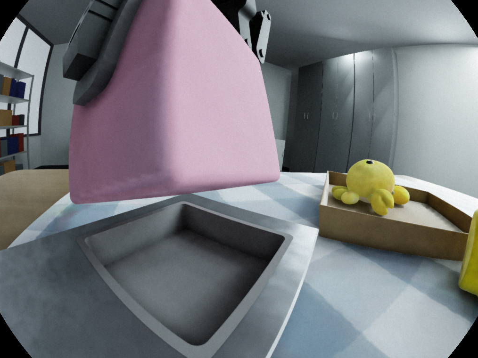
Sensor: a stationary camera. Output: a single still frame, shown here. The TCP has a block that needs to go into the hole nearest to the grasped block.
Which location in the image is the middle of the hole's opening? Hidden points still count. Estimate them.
[185, 243]
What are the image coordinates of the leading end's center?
[175, 194]
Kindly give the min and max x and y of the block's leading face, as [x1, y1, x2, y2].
[69, 180, 282, 205]
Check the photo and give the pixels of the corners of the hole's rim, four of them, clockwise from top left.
[82, 238], [183, 203], [286, 236], [199, 350]
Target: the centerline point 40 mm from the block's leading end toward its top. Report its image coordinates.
[170, 73]
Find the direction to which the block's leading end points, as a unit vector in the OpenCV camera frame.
[0.13, 0.99, -0.07]
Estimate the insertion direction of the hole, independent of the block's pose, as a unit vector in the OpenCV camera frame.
[-0.09, 0.97, 0.22]
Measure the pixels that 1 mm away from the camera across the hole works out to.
1.7
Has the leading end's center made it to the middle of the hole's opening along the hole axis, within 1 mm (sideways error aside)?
No
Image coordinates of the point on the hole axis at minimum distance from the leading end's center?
[184, 194]
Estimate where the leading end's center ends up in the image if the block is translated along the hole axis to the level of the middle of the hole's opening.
[177, 243]
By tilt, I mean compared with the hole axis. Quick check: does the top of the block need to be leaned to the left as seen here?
No.
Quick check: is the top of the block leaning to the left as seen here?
Yes.
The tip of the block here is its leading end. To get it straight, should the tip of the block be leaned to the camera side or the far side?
Lean it 20° to the far side.
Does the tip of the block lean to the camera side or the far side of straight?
It leans to the camera side, by 20°.
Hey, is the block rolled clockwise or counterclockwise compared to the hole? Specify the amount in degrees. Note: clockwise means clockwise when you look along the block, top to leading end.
Counterclockwise, 3°
